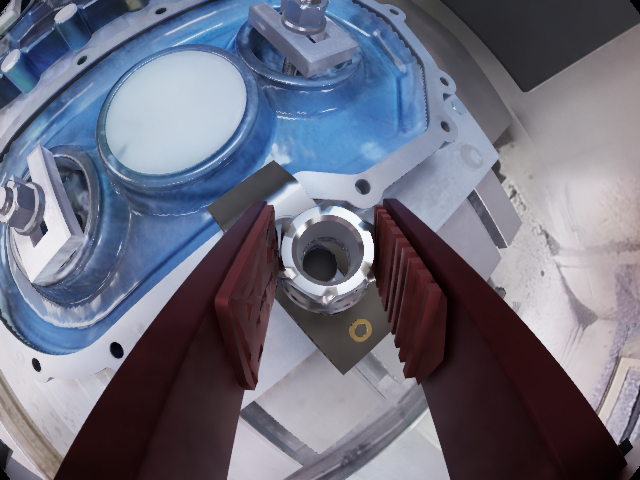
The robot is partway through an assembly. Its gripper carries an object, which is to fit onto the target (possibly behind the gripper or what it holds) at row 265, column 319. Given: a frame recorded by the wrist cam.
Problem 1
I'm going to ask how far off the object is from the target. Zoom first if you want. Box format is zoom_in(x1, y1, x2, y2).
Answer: zoom_in(260, 190, 400, 330)
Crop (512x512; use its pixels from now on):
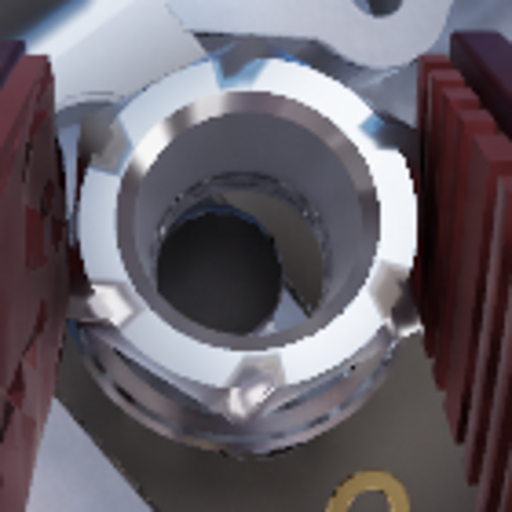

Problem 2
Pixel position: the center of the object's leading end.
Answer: x=239, y=272

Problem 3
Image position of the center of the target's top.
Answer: x=218, y=277

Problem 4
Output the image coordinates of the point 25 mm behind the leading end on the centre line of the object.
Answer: x=248, y=217

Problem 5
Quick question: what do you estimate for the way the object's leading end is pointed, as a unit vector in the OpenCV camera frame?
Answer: [0.00, 0.23, 0.97]

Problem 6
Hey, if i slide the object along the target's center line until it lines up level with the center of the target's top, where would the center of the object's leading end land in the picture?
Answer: x=224, y=274

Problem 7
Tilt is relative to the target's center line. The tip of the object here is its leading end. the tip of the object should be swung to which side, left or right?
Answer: left

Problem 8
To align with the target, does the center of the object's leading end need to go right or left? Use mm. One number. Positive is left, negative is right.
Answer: 0.5

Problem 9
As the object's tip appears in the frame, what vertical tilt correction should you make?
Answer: Tip tilted up

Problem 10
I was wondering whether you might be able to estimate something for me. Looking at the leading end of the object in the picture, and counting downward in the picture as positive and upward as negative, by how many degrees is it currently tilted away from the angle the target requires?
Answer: +7°
